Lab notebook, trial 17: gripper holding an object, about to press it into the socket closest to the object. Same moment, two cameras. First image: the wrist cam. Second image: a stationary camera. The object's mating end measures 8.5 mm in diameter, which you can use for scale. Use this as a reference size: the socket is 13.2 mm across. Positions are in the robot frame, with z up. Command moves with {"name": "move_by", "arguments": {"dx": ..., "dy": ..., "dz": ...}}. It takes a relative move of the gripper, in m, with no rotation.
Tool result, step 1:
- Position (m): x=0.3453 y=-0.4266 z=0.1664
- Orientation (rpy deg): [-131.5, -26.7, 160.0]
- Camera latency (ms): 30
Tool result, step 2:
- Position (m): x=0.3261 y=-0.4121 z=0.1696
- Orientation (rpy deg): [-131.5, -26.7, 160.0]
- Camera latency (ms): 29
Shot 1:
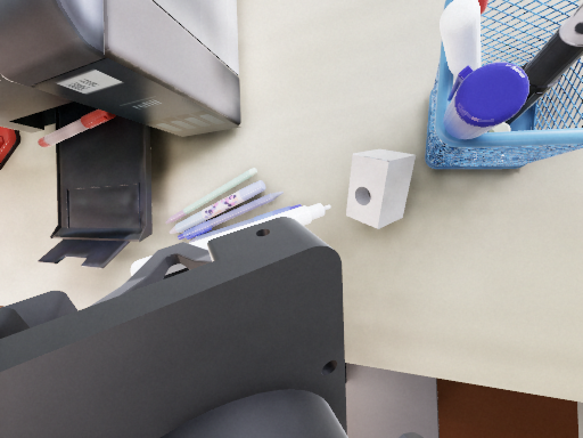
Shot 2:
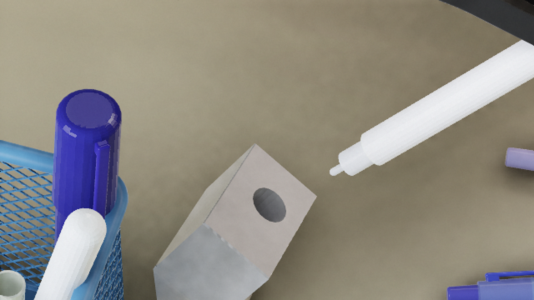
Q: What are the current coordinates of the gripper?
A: x=0.3261 y=-0.4121 z=0.1696

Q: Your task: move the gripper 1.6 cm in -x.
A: {"name": "move_by", "arguments": {"dx": -0.0160, "dy": 0.0000, "dz": 0.0000}}

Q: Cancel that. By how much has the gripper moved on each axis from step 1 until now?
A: x=-0.0192 y=0.0145 z=0.0032
